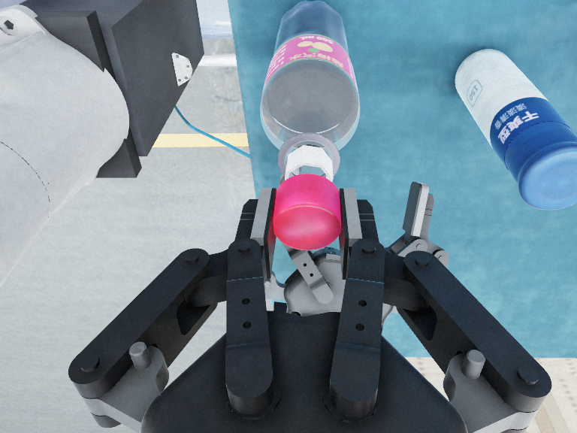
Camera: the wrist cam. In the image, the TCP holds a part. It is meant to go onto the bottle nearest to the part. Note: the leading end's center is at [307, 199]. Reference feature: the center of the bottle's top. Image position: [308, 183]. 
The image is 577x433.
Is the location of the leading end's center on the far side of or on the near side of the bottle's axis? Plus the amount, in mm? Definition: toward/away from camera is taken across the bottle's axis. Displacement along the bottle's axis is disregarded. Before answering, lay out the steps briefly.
Leading end at [307, 199], bottle at [308, 183]
Gap along the axis ≈ 15.9 mm
Pushed straight on, it lands at [308, 179]
Its miss has a component of 3.8 px to the near side
Scale that way ≈ 1.68 px/mm
Offset = 3.8 / 1.68 = 2.3 mm
=> 2.3 mm to the near side
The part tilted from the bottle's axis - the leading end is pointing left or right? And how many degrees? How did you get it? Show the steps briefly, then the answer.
Leading end at [307, 199]
10 mm back along its center line: [307, 214]
If it were straight, that would be at [307, 213]
The difference has a component of 0.3 px left
At about 2.27 px/mm, that's 0.3 / 2.27 = 0.1 mm
Its tail end leans asin(0.1 / 10) = 1° that way, so its leading end points right
=> 1° right
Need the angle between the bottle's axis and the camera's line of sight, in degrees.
35
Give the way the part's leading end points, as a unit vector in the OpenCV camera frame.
[0.06, -0.70, 0.71]
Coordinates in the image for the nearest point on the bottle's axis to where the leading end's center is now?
[307, 203]
